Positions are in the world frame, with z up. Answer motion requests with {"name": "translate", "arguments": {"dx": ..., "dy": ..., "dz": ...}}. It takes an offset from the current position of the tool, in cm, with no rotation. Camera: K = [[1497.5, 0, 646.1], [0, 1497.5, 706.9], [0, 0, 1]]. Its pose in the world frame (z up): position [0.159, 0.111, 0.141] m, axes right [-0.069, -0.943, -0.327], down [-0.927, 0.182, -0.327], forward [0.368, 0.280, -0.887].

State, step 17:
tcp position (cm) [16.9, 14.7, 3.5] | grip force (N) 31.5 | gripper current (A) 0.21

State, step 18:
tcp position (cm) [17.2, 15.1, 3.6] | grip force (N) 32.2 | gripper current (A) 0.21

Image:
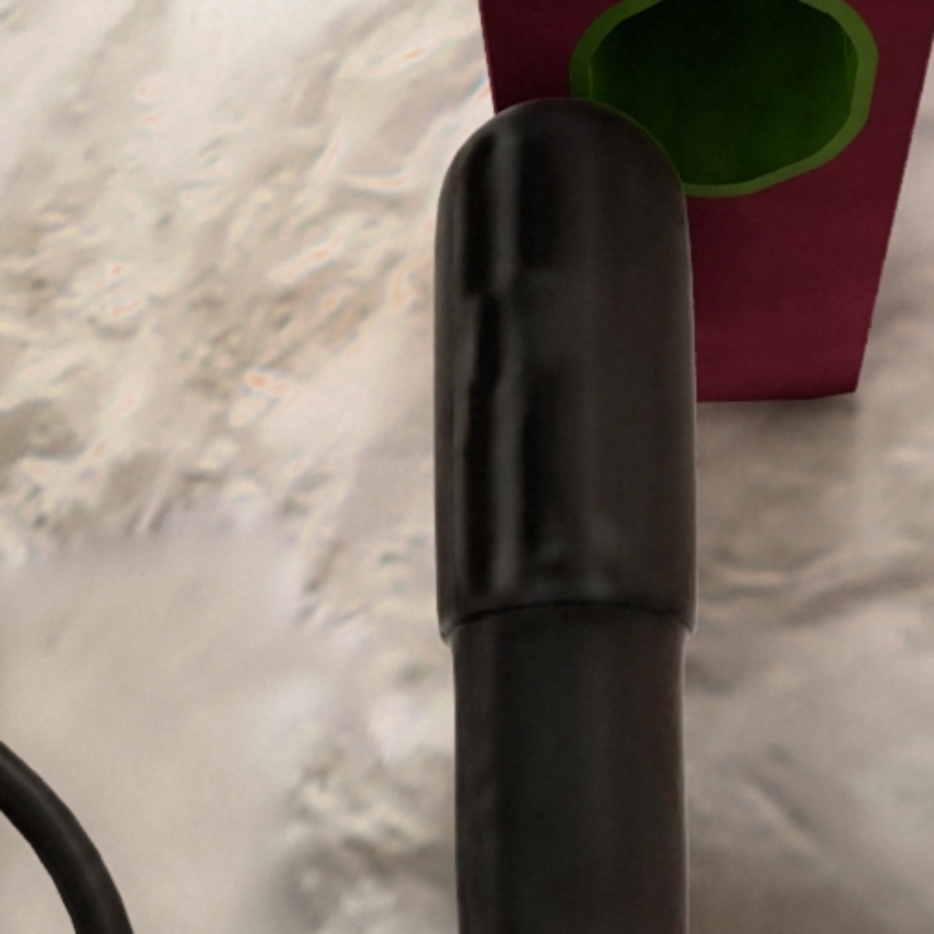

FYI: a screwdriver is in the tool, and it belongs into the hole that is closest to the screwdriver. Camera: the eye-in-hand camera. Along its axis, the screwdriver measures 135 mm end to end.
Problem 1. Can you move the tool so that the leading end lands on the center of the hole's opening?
{"name": "translate", "arguments": {"dx": 0.4, "dy": -1.2, "dz": -0.5}}

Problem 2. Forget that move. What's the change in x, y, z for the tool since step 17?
[0.3, 0.4, 0.1]

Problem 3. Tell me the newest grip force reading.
32.2 N

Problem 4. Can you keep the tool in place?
{"name": "translate", "arguments": {"dx": 0.0, "dy": 0.0, "dz": 0.0}}
